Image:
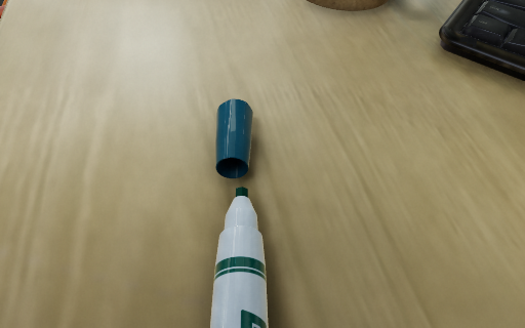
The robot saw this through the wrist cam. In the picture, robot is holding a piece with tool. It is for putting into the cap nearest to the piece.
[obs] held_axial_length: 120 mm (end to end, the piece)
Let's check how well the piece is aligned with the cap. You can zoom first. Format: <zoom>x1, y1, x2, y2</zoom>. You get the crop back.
<zoom>180, 130, 300, 250</zoom>
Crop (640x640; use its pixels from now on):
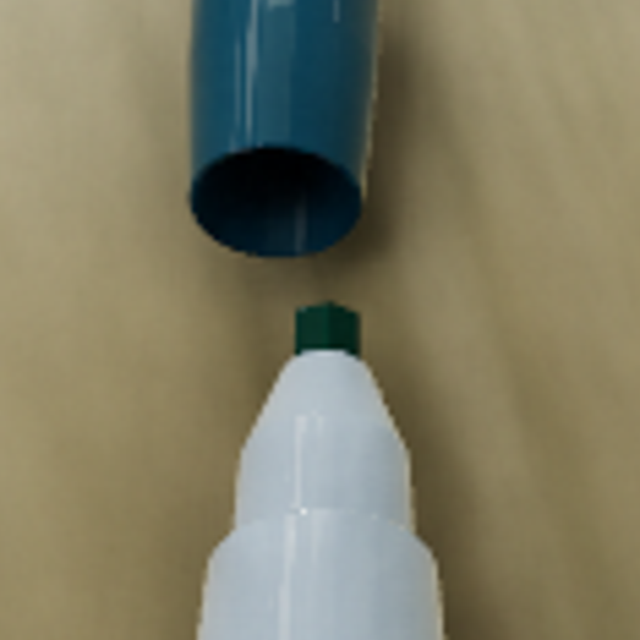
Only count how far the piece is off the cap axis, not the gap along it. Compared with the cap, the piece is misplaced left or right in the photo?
Right
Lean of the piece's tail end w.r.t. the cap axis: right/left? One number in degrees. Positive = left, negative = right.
0
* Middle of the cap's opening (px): [276, 203]
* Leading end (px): [320, 305]
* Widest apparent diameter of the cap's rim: 164 px
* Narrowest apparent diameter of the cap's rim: 108 px
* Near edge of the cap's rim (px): [277, 147]
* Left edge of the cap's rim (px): [193, 200]
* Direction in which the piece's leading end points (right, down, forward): [-0.02, -0.72, 0.69]
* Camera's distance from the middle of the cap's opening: 17.1 cm
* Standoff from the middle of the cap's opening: 10 mm
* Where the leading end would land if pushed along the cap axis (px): [323, 202]
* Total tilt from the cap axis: 2 degrees
